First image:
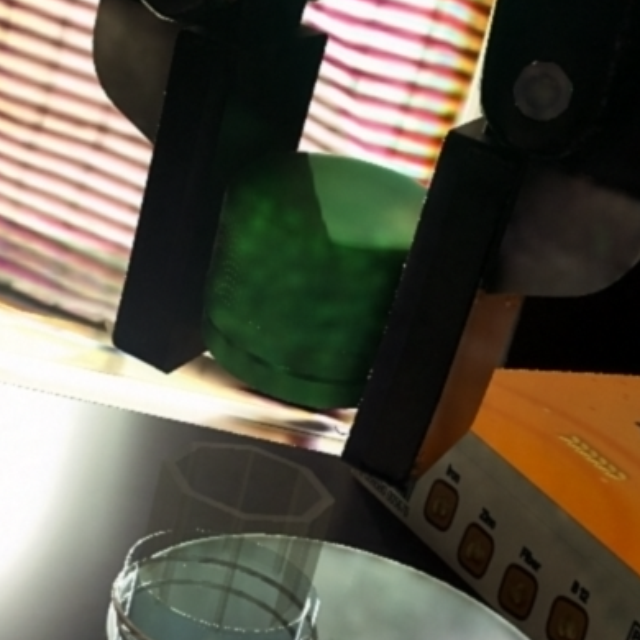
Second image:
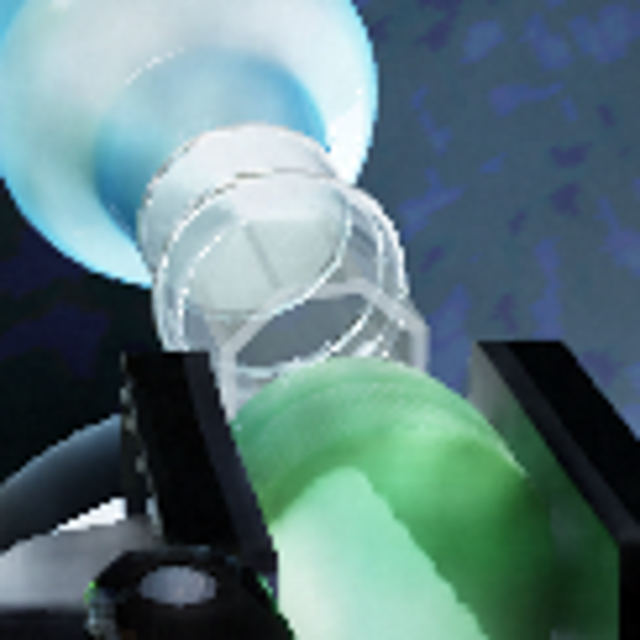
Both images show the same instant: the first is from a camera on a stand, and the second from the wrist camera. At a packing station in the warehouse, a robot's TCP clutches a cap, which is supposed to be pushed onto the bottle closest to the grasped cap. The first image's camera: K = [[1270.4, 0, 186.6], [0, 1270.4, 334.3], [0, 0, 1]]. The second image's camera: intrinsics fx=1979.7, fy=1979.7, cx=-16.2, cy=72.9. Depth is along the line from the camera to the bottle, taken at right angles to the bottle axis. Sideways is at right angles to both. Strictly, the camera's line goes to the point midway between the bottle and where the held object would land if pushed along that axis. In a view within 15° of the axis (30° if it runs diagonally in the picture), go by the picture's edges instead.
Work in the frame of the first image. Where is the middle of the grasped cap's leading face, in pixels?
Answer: (308, 344)
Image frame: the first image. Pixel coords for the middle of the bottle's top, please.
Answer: (248, 479)
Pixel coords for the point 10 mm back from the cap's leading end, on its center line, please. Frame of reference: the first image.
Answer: (327, 268)
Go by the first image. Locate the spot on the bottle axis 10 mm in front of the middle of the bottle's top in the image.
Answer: (268, 403)
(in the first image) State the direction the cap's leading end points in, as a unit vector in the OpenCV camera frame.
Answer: [-0.16, 0.84, 0.53]
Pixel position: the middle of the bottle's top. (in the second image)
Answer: (324, 377)
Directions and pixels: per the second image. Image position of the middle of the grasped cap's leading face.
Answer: (350, 500)
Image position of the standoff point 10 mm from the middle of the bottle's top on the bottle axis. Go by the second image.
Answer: (353, 434)
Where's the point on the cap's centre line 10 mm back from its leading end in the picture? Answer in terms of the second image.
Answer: (376, 546)
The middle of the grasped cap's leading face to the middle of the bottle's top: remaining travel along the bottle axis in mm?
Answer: 18.0 mm
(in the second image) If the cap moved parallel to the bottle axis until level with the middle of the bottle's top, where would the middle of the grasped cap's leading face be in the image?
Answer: (297, 391)
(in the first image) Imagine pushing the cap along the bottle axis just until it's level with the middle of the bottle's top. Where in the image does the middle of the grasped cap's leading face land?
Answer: (271, 485)
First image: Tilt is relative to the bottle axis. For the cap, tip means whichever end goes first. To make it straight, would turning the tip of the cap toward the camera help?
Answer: Yes
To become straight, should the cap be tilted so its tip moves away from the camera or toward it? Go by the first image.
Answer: It should be tilted so its tip moves toward the camera.
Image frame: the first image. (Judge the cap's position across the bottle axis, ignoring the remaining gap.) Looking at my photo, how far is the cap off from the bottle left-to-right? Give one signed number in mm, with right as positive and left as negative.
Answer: +2.8 mm
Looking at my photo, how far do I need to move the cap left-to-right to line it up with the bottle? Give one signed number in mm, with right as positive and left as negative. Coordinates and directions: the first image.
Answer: -2.8 mm
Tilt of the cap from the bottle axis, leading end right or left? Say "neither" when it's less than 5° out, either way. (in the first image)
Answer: neither
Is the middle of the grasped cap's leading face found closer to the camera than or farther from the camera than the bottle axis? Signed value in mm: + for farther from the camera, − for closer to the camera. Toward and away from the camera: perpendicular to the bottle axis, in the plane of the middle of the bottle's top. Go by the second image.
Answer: 0.1
